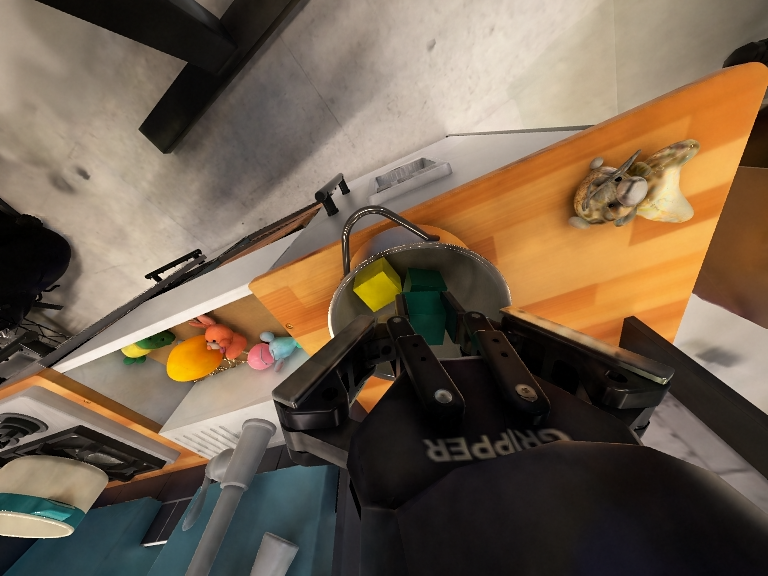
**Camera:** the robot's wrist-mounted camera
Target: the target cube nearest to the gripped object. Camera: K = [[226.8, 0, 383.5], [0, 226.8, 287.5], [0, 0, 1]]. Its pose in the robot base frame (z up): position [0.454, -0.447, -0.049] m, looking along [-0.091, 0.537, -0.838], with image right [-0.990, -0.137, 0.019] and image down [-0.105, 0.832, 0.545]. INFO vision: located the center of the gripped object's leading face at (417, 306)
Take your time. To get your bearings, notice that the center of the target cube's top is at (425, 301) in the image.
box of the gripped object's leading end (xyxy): [399, 290, 437, 321]
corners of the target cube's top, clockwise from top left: (411, 284), (448, 288), (438, 316), (404, 313)
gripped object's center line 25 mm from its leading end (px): (423, 327)
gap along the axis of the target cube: 4 mm
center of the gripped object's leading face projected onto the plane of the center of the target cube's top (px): (417, 303)
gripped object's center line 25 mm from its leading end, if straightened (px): (422, 328)

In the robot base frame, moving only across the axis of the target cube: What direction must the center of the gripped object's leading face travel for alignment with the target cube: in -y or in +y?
-y

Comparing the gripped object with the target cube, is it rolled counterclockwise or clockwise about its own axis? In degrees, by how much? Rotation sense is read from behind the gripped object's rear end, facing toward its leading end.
counterclockwise, 9°

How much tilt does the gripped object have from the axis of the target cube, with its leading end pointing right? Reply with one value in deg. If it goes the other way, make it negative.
-2

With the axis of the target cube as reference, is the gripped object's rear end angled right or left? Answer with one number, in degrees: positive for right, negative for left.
2

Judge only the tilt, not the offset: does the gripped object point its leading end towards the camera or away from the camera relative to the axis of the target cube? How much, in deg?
away, 2°

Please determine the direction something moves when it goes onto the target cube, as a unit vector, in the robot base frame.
[0.00, 0.00, -1.00]

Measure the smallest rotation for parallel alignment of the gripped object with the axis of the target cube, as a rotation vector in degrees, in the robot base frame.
[-2, 1, 0]

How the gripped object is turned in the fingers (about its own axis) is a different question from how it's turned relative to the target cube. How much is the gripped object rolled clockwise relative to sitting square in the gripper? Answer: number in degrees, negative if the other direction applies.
1

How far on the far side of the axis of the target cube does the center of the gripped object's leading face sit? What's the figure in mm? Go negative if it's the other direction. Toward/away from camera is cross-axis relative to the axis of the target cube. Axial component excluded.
0

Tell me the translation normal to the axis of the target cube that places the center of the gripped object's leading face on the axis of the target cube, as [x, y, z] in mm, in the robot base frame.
[-6.6, -3.1, 0.0]
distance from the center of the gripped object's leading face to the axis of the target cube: 7 mm
